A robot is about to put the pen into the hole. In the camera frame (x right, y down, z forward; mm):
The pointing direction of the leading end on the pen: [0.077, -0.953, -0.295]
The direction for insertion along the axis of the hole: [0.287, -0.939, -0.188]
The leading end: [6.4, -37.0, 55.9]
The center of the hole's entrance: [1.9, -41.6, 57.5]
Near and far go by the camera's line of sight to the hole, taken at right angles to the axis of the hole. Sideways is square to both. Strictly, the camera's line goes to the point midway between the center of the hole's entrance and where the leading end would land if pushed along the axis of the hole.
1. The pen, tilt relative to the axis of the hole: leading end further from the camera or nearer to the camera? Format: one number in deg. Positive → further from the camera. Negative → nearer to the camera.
-5
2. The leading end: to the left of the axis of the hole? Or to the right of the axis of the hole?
right
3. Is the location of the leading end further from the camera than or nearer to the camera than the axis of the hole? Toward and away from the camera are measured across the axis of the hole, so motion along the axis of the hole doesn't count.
nearer
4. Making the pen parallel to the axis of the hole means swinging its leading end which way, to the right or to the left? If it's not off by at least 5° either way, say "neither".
right
